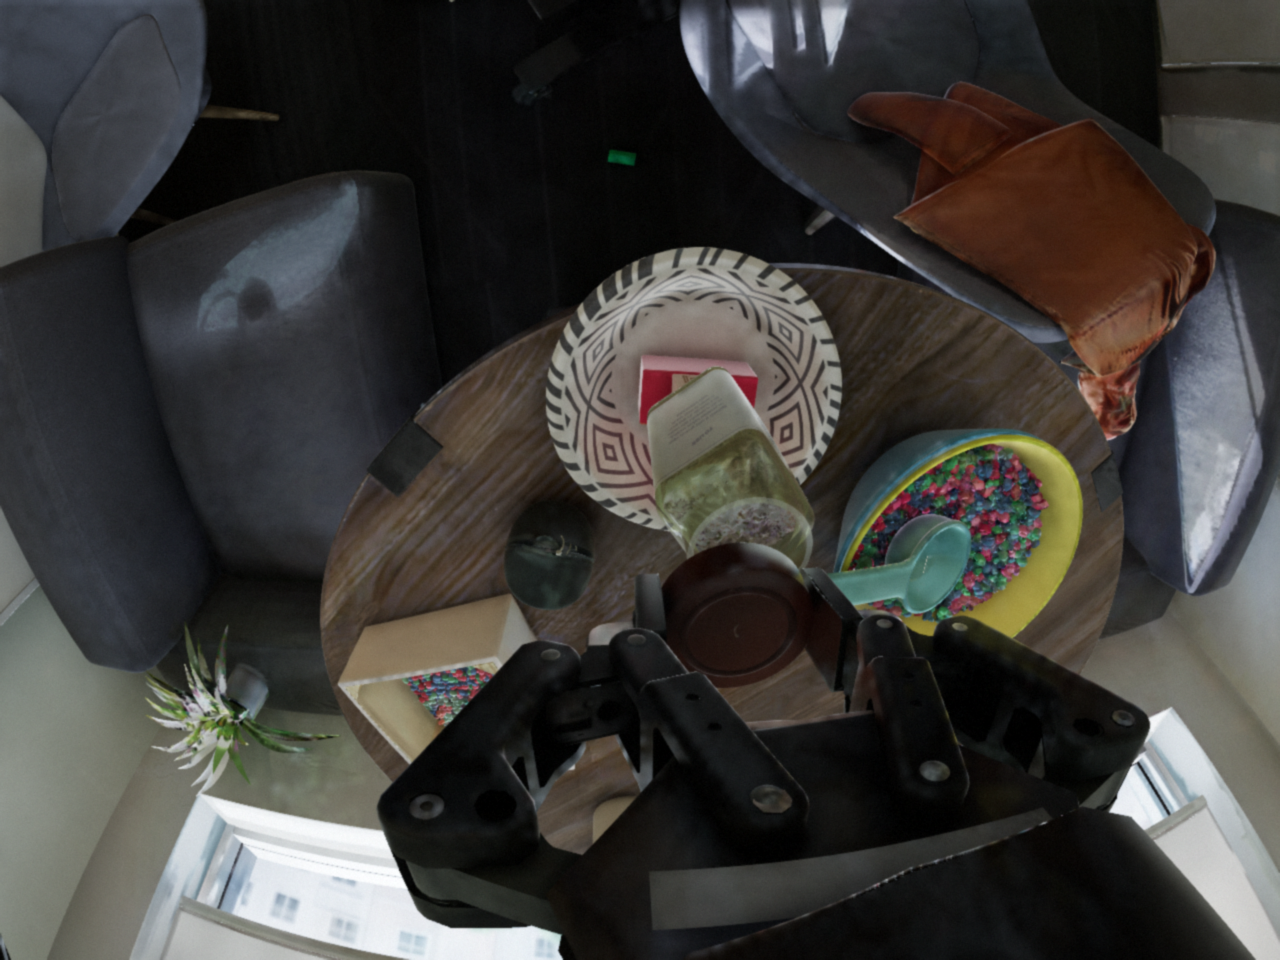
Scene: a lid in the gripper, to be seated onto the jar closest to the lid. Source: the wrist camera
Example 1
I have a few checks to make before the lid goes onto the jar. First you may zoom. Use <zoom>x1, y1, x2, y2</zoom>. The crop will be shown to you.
<zoom>580, 480, 840, 740</zoom>
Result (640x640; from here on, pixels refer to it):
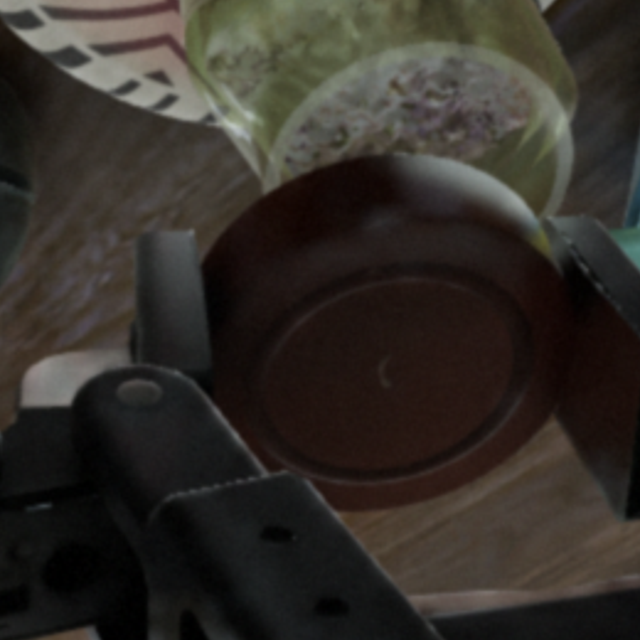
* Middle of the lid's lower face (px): [372, 311]
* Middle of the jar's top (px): [421, 180]
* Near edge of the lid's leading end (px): [326, 163]
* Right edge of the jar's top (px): [572, 134]
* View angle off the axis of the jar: 38 deg
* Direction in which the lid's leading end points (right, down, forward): [-0.04, -0.46, 0.89]
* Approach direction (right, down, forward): [-0.03, -0.47, 0.88]
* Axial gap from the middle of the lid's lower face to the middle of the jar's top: 10.6 mm
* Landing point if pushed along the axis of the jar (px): [358, 255]
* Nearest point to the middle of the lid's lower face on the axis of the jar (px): [438, 233]
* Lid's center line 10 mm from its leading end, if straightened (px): [385, 367]
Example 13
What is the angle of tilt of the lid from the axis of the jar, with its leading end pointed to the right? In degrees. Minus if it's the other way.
-1
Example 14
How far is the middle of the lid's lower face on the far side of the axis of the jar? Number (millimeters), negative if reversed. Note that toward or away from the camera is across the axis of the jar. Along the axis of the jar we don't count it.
8.8
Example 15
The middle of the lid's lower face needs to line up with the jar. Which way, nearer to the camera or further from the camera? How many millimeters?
Nearer, 8.8 mm
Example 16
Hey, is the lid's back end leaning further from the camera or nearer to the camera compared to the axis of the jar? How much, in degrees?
Nearer, 1 deg
